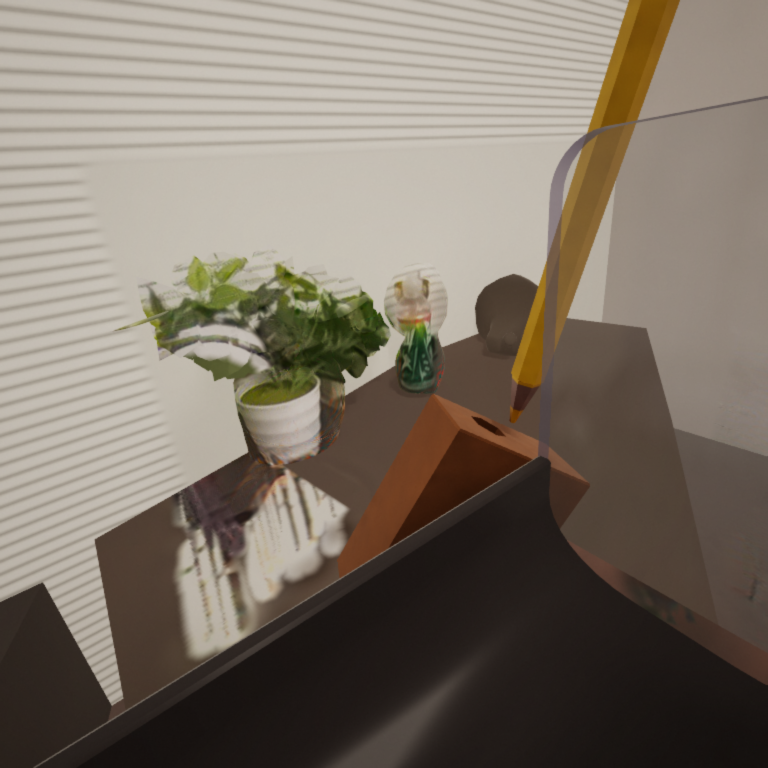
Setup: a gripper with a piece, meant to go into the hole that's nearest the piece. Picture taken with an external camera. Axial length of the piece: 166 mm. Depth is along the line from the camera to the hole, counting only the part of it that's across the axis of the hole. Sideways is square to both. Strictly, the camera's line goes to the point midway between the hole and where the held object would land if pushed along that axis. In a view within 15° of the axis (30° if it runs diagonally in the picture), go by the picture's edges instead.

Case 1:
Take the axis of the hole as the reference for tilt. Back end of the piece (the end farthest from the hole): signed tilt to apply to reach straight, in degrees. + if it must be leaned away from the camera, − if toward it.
18°

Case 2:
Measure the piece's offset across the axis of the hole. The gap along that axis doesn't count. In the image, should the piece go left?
Yes

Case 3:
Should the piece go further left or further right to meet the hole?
left

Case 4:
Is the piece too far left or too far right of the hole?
right

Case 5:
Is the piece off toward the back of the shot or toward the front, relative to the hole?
Toward the back

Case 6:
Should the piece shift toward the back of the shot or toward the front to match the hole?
Toward the front

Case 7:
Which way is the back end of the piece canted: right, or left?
It's canted left.

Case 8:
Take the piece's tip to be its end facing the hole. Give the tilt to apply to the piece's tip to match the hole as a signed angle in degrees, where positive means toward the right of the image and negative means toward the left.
-12°

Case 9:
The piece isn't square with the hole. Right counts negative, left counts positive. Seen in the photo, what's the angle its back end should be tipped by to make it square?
-12°
